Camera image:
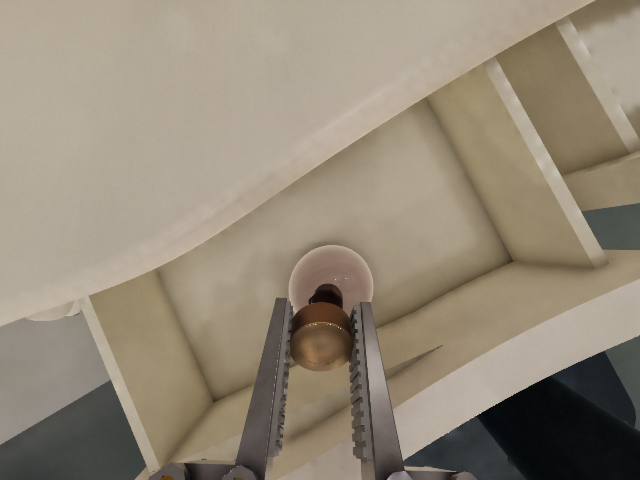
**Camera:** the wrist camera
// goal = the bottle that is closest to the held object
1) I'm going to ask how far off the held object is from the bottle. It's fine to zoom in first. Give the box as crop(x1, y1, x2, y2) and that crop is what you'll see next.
crop(270, 260, 400, 390)
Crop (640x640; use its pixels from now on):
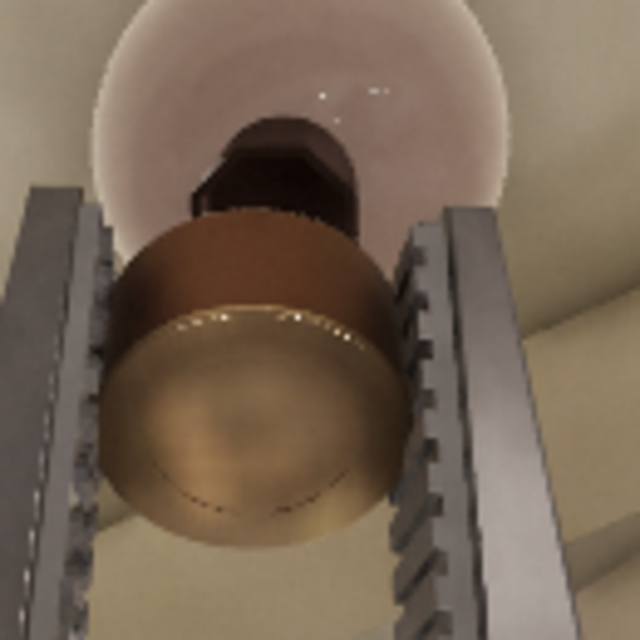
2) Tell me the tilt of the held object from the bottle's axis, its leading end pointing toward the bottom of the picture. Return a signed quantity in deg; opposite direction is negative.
-25
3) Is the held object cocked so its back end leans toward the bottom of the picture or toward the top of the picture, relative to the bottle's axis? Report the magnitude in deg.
25 degrees down
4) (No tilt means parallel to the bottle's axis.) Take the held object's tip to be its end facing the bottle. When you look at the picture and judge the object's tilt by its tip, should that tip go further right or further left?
The tip should go further right.
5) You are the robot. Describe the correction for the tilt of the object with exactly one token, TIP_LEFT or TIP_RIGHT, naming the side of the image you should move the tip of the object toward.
TIP_RIGHT
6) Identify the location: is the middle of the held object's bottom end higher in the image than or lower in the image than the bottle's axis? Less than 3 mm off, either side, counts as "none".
none
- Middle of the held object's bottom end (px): (251, 323)
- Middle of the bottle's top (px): (273, 229)
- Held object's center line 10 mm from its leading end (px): (252, 401)
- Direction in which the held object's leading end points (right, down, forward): [0.00, -0.40, 0.92]
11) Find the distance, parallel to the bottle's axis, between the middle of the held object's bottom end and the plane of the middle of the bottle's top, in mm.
Unclear from nearly end-on: roughly 34 to 52 mm. A side view would settle it.
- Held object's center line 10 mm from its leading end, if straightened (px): (242, 359)
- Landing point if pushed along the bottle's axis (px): (276, 227)
